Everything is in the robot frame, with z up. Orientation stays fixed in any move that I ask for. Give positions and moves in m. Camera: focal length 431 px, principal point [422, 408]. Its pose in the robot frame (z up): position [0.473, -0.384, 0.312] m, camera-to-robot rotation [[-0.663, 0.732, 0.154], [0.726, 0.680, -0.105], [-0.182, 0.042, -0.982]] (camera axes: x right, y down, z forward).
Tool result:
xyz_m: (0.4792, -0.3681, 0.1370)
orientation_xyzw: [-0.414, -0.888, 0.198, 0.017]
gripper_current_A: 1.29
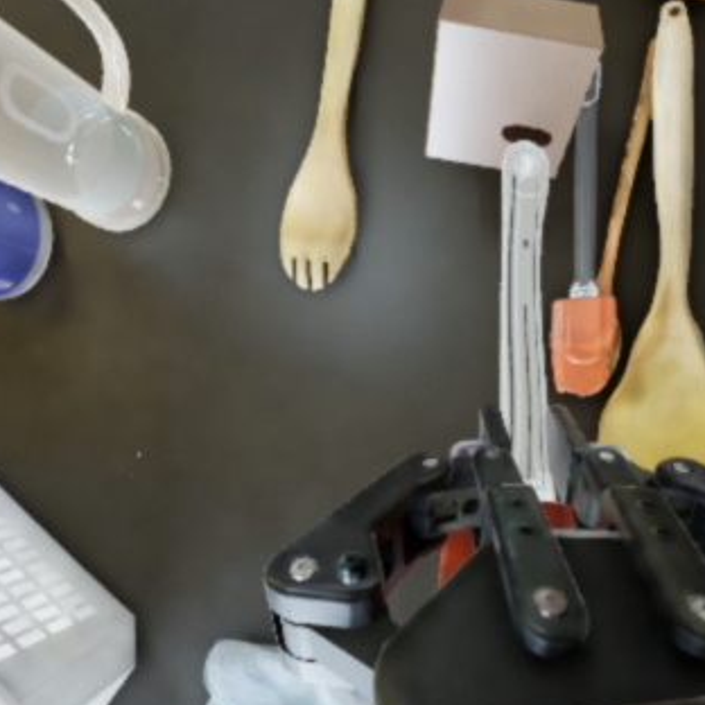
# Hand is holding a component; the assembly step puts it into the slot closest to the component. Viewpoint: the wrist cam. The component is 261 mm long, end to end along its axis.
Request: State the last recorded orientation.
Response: [-0.414, -0.888, 0.198, 0.017]

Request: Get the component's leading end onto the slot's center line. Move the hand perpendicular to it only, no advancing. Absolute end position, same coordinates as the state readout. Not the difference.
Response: (0.4785, -0.3680, 0.1377)
